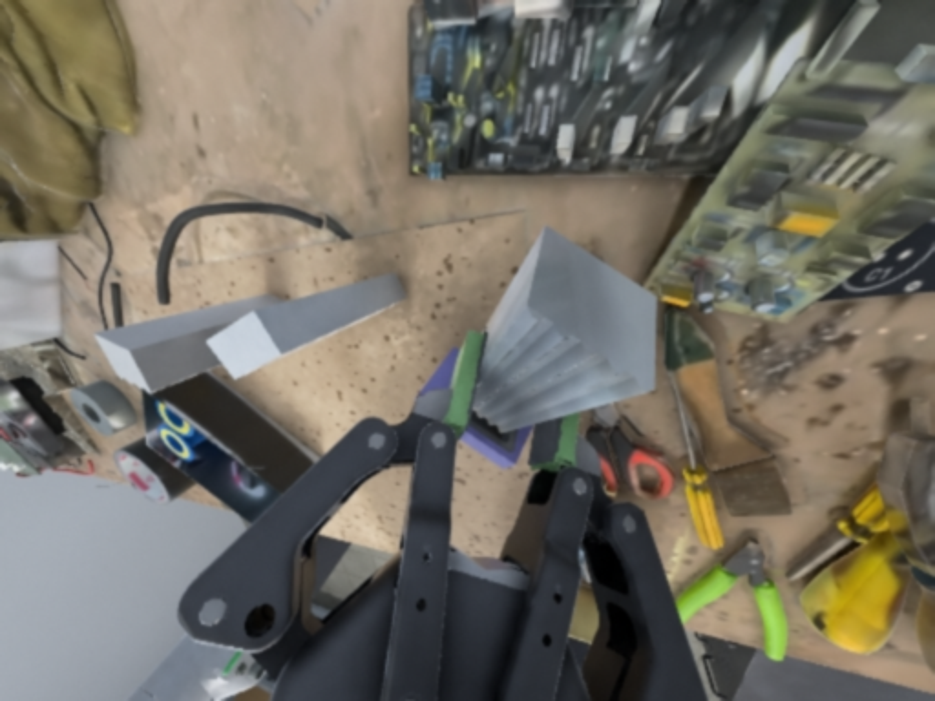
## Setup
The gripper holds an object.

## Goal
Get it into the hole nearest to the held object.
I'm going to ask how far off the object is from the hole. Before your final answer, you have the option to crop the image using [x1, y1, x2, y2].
[410, 180, 720, 490]
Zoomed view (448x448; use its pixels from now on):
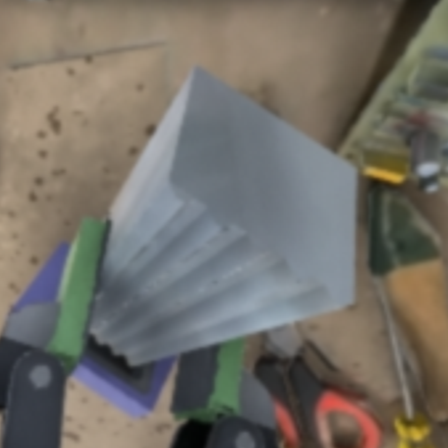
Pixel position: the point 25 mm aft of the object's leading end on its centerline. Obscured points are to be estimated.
(124, 295)
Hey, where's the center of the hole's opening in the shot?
(110, 324)
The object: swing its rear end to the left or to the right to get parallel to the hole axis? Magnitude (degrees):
right, 1 degree
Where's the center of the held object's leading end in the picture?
(107, 310)
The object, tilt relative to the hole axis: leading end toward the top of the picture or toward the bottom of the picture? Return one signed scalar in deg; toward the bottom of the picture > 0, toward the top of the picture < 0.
-6
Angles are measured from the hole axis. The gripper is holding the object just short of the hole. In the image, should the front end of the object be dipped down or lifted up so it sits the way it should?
down
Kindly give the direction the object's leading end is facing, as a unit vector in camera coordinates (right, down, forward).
[-0.19, 0.35, 0.92]
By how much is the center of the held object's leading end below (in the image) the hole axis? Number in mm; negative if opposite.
-3.6
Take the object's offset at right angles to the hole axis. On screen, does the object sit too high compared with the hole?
Yes
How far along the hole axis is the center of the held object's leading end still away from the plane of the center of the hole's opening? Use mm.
Hard to tell at this size: probably 2 to 21 mm. A closer look would settle it.
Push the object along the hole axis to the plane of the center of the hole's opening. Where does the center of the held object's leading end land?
(102, 315)
